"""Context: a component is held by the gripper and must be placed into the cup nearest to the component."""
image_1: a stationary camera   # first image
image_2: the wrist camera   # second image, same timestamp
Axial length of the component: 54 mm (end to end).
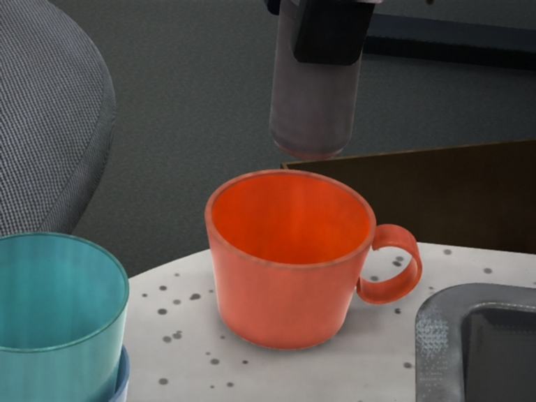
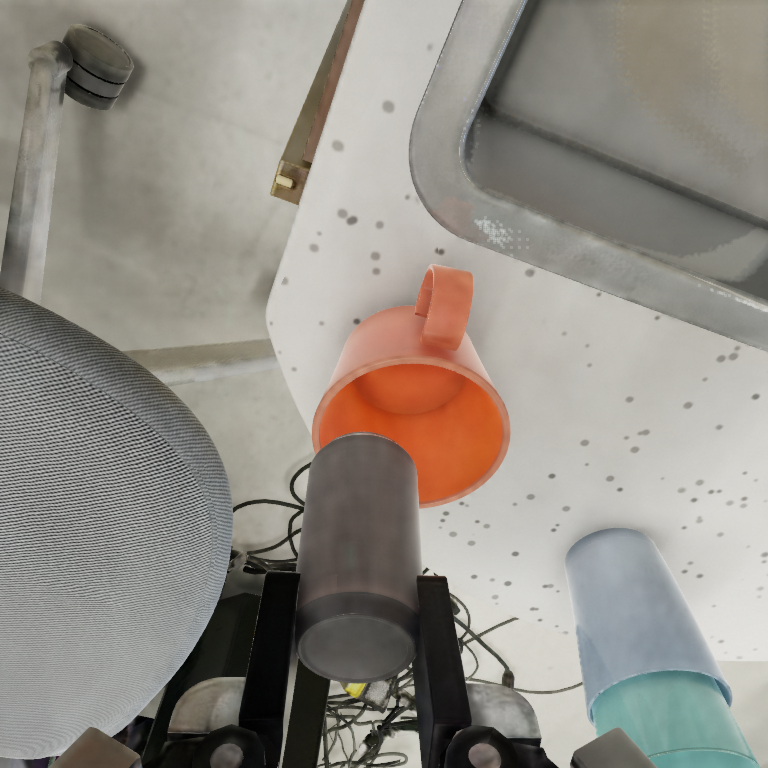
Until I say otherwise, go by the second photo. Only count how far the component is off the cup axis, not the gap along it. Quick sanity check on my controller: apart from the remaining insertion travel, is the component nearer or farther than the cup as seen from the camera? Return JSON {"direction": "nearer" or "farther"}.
{"direction": "nearer"}
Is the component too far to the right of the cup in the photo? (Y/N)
N
